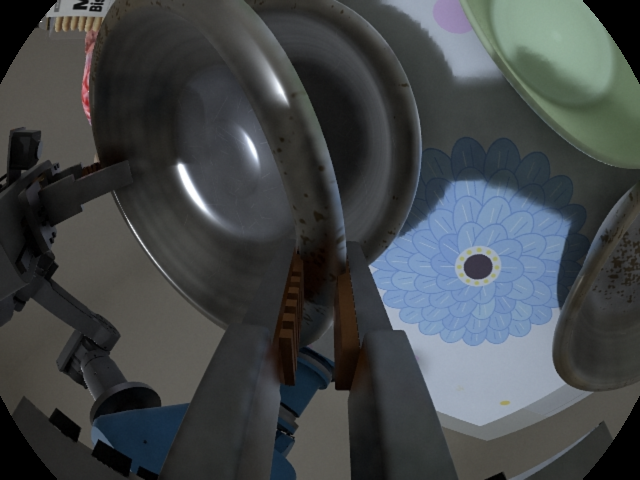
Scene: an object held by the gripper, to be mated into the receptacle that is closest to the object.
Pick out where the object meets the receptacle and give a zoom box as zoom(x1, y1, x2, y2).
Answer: zoom(120, 0, 510, 390)
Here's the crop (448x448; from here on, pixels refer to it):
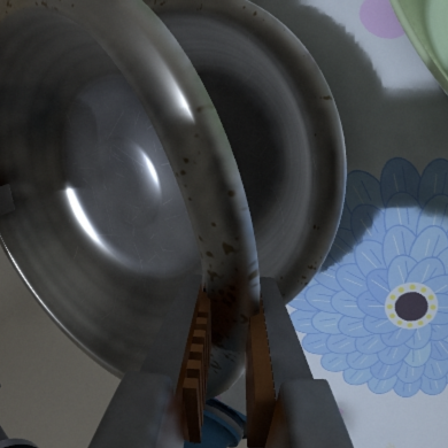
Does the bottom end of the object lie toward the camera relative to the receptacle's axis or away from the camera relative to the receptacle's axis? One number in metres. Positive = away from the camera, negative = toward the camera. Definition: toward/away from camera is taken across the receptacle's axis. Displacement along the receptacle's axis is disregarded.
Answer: 0.0080
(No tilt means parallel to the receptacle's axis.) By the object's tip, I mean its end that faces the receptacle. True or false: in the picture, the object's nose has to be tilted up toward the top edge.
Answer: False
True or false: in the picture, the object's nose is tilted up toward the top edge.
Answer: True
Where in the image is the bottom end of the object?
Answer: [125, 183]
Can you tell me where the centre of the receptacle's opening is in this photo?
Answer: [145, 175]
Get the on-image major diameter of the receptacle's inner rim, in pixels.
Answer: 312 px
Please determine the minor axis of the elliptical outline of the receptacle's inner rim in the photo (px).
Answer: 249 px
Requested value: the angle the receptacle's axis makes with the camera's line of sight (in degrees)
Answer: 47 degrees
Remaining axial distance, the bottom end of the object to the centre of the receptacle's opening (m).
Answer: 0.0078 m
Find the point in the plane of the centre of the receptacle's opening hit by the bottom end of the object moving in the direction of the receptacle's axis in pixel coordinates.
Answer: [136, 179]
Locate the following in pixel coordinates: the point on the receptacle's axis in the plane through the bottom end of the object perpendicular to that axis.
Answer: [134, 179]
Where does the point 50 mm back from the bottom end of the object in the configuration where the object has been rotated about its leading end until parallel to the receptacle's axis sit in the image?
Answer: [37, 221]
